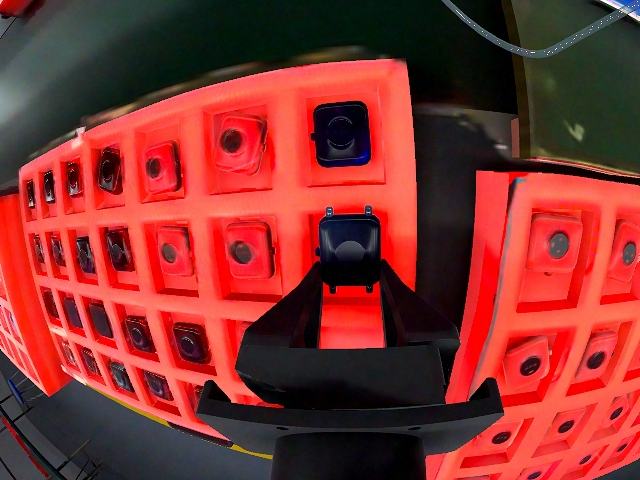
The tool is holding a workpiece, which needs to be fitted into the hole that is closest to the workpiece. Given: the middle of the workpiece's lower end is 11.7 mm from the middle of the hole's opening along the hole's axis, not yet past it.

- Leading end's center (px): (350, 248)
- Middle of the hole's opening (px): (349, 261)
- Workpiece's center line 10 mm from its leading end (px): (350, 253)
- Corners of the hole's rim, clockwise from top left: (307, 213), (387, 211), (387, 306), (313, 304)
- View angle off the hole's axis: 18 deg
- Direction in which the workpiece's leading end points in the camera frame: [0.10, -0.22, 0.97]
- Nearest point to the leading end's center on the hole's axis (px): (346, 267)
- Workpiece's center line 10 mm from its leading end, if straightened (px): (348, 253)
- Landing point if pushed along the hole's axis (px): (352, 244)
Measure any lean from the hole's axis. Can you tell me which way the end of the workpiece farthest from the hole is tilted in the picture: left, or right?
Right
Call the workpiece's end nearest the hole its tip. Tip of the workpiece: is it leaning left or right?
Left.
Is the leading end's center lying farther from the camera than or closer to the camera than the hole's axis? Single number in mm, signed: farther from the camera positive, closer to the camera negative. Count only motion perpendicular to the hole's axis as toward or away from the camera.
-11
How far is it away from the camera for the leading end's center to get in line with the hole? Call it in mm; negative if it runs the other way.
+11
